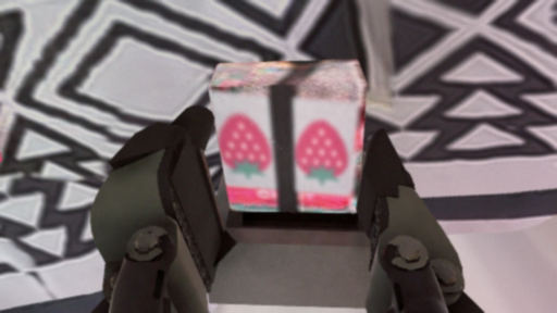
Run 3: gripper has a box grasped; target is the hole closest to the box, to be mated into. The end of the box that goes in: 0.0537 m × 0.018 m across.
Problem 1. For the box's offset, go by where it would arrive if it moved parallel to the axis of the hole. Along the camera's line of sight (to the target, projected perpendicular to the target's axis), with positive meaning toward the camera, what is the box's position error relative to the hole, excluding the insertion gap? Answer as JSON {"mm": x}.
{"mm": -1.6}

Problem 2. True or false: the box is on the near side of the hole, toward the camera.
False

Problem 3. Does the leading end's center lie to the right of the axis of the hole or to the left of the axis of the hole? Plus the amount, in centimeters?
0.42 cm left

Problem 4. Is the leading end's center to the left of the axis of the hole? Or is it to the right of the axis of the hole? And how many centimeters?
0.42 cm left

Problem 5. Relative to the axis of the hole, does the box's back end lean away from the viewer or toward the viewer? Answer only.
Toward

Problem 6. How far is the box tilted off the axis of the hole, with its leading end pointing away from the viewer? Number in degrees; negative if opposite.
+8.3

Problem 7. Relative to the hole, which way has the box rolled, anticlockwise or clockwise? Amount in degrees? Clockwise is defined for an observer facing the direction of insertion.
0.0 degrees
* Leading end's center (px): (293, 197)
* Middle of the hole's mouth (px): (302, 212)
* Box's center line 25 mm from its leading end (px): (295, 151)
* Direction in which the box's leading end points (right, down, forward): [-0.01, 0.79, 0.62]
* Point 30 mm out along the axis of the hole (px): (307, 153)
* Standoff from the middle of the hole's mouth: 0.67 cm
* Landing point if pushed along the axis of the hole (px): (293, 209)
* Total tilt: 8.3 degrees
